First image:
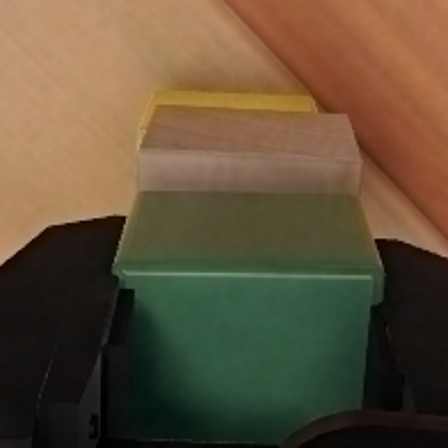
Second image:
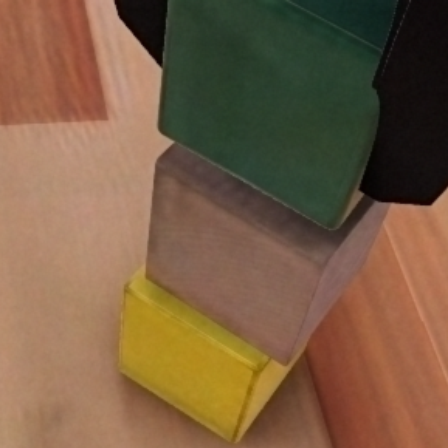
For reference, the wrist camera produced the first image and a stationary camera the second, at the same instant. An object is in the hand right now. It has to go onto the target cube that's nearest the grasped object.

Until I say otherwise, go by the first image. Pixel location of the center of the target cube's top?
(245, 258)
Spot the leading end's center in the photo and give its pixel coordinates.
(246, 296)
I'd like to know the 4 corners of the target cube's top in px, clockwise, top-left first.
(136, 147), (364, 160), (348, 362), (131, 352)
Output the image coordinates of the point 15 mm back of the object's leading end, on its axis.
(246, 343)
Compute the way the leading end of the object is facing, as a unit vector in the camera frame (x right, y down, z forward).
[-0.05, -0.30, 0.95]
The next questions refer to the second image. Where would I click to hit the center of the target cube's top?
(290, 154)
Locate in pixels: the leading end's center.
(294, 124)
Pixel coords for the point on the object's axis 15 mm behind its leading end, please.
(317, 38)
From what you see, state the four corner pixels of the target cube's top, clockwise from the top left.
(153, 159), (259, 61), (416, 150), (326, 263)
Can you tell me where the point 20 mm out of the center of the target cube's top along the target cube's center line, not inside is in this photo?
(319, 47)
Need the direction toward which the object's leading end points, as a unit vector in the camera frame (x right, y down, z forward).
[-0.16, 0.52, 0.84]
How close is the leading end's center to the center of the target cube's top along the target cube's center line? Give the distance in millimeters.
8 mm
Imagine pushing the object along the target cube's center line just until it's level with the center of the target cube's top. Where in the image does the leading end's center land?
(283, 164)
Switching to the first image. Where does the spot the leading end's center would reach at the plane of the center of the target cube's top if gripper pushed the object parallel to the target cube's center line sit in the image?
(246, 275)
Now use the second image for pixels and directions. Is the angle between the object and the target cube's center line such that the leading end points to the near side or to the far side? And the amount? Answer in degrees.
1 degree to the far side
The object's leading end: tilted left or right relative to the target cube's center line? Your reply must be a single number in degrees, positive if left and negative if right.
0
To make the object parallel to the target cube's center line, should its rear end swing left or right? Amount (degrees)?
0 degrees
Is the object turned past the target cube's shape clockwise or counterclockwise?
counterclockwise
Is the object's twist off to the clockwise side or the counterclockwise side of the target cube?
counterclockwise
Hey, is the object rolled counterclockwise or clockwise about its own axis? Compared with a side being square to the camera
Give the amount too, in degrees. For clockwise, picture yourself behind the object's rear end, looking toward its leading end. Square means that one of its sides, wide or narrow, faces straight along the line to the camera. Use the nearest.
19 degrees clockwise
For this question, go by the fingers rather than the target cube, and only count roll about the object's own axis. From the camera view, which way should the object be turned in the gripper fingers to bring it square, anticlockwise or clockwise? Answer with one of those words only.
clockwise
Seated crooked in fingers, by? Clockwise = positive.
-2°
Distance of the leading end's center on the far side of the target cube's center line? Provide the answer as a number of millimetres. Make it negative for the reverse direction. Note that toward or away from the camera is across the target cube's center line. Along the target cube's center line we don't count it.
-2
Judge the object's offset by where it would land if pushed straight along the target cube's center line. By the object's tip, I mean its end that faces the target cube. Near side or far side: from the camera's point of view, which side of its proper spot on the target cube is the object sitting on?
Near side
